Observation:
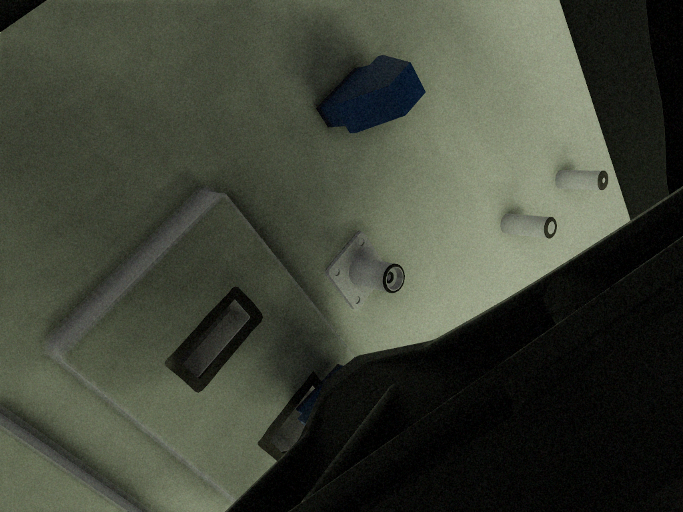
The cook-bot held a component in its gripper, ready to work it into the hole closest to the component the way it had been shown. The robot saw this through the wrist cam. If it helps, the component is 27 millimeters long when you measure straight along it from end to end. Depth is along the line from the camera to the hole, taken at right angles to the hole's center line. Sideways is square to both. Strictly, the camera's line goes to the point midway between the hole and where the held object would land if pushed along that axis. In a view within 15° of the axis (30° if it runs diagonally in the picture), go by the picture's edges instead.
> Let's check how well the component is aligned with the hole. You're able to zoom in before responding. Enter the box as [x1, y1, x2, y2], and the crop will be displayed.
[190, 270, 390, 470]
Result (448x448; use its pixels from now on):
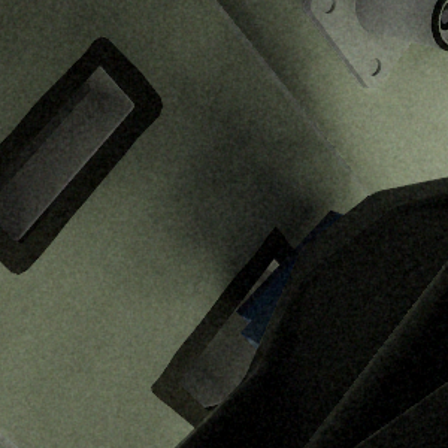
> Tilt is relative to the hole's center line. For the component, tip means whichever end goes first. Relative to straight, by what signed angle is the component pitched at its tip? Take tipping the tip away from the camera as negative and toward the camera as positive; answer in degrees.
-19°
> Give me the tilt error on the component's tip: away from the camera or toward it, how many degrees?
Away from the camera, 19°
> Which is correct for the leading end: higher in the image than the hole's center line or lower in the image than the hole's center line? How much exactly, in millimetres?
higher, 9.1 mm
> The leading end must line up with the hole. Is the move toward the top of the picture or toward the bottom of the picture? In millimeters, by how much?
down, 9.1 mm
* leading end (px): [305, 283]
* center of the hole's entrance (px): [249, 341]
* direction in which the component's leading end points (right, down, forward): [-0.39, 0.05, 0.92]
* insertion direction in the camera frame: [-0.64, -0.12, 0.76]
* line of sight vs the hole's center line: 42°
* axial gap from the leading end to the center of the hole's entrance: 4.5 mm
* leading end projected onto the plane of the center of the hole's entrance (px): [283, 272]
